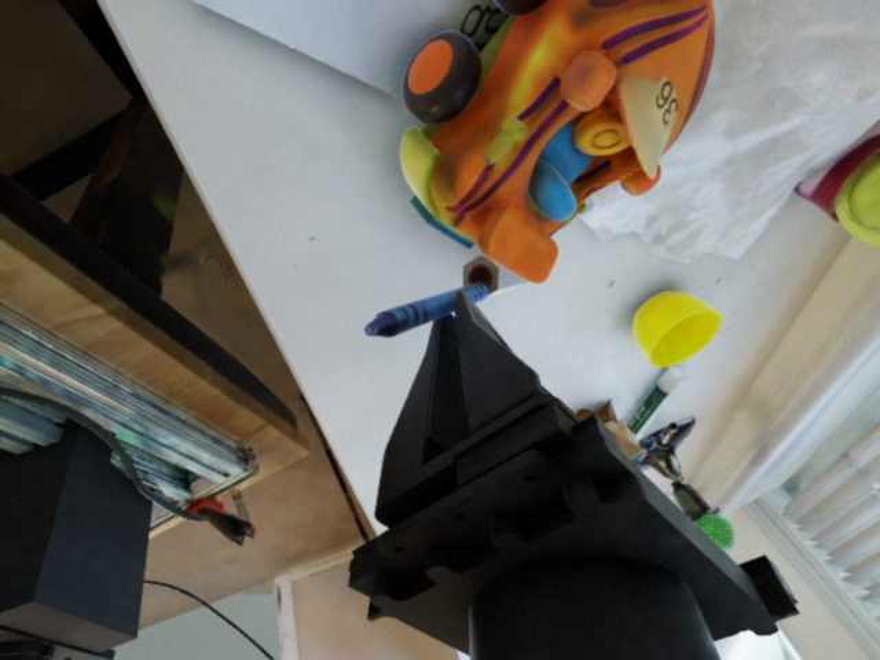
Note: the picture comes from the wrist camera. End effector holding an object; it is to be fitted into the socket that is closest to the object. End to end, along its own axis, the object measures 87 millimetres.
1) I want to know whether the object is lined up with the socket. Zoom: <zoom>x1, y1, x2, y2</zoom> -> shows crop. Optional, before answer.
<zoom>380, 200, 520, 340</zoom>
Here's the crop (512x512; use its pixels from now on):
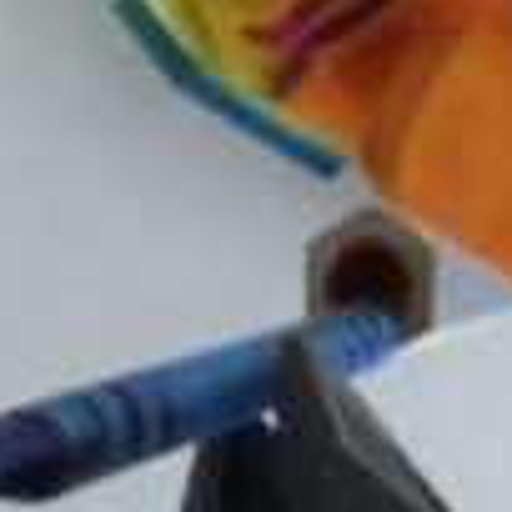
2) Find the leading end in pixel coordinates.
(364, 337)
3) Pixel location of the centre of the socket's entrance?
(368, 285)
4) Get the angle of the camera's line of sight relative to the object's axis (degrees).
23
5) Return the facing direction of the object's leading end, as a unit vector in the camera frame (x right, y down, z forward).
[0.45, -0.20, 0.87]
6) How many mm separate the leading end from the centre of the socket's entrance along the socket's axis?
2 mm
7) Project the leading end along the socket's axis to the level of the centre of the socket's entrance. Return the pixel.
(371, 336)
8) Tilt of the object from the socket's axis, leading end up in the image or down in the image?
Up
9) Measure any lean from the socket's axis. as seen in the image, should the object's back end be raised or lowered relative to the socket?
it should be raised.
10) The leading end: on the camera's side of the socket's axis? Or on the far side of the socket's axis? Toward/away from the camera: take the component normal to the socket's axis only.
Far side
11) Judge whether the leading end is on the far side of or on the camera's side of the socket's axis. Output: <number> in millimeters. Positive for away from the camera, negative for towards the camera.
1
